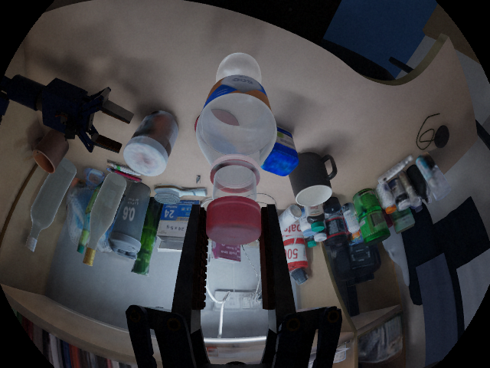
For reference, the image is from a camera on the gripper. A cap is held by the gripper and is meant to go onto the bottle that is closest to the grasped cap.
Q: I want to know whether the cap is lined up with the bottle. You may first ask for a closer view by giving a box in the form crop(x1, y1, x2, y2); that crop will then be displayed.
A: crop(180, 160, 280, 260)
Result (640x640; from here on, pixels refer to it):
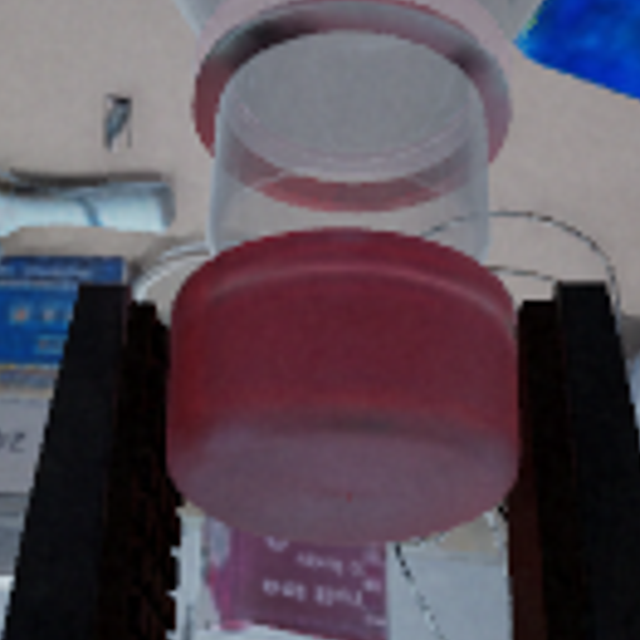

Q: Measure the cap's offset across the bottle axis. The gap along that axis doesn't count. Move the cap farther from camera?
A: No

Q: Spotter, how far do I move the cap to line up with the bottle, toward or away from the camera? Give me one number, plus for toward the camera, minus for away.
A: +5 mm

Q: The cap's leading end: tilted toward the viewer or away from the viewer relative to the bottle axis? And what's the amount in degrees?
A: 0°

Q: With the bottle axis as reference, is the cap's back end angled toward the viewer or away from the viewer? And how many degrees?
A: 0°

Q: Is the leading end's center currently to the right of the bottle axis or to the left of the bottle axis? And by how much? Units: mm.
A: 0 mm

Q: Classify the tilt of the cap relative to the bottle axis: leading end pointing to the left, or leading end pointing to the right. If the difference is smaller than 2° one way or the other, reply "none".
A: none
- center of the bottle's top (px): [348, 247]
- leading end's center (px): [344, 322]
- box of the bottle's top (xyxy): [205, 158, 491, 318]
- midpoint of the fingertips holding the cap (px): [343, 363]
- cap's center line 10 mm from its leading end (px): [343, 421]
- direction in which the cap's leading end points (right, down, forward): [-0.02, -0.79, 0.62]
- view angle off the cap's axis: 60°

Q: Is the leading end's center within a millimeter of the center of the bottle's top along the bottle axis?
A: no
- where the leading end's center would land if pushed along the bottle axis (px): [345, 274]
